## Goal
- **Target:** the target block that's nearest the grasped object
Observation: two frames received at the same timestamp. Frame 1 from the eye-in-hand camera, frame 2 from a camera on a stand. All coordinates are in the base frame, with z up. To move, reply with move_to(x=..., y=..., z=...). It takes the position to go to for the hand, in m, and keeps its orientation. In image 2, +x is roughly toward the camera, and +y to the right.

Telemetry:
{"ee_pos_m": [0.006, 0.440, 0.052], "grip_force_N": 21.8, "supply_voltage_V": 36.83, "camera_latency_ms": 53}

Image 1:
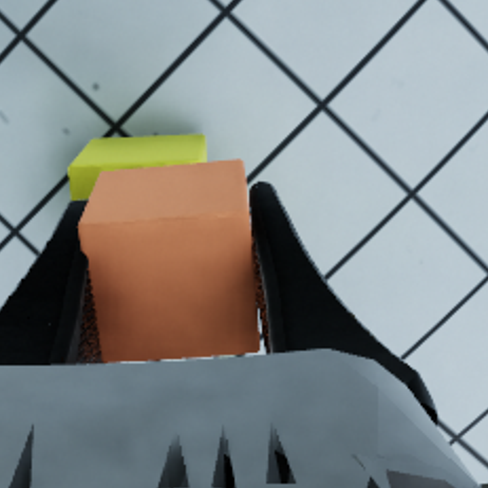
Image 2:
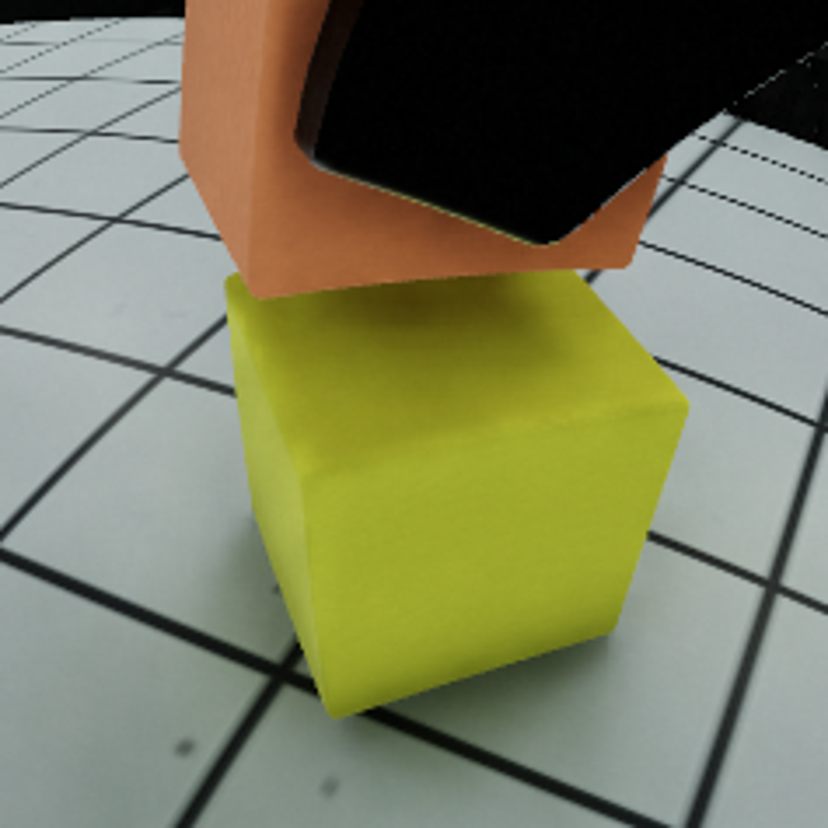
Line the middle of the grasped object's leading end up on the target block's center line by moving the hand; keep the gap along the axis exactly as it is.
move_to(x=0.015, y=0.447, z=0.052)
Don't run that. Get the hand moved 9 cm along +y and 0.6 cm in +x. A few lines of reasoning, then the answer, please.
Now at [0.006, 0.440, 0.052]
Move by [0.006, 0.090, 0.000]
x: 0.006 + 0.006 = 0.012
y: 0.440 + 0.090 = 0.530
z: 0.052 + 0.000 = 0.052
Final answer: move_to(x=0.012, y=0.530, z=0.052)
